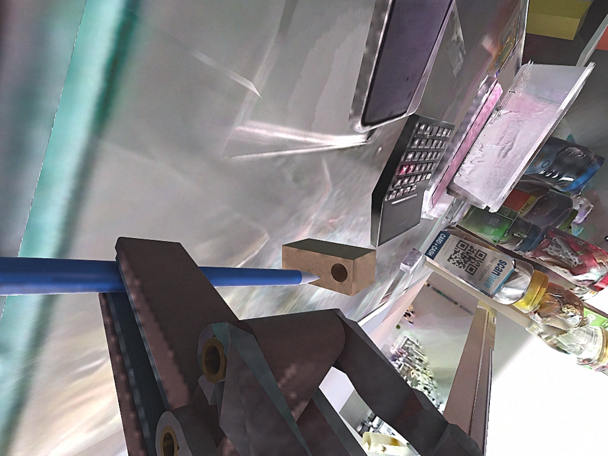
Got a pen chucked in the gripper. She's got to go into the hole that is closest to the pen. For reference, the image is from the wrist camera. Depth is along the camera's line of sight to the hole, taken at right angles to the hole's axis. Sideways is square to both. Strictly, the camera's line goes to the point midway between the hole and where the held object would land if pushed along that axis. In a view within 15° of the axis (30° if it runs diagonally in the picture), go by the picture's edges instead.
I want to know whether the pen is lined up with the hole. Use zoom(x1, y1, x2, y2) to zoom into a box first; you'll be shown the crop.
zoom(260, 230, 360, 330)
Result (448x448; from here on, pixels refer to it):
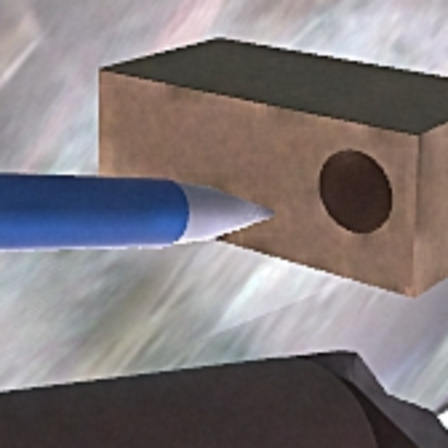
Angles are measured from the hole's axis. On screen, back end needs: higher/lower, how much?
Lower, 14°
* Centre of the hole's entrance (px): (354, 191)
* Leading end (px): (271, 213)
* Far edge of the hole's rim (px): (323, 206)
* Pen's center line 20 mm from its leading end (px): (174, 212)
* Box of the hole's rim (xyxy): [318, 149, 392, 233]
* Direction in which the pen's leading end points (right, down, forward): [0.65, 0.13, 0.75]
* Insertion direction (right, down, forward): [0.62, -0.13, 0.77]
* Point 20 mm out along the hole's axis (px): (277, 228)
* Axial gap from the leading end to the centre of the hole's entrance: 20.6 mm
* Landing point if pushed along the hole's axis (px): (351, 176)
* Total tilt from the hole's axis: 15 deg
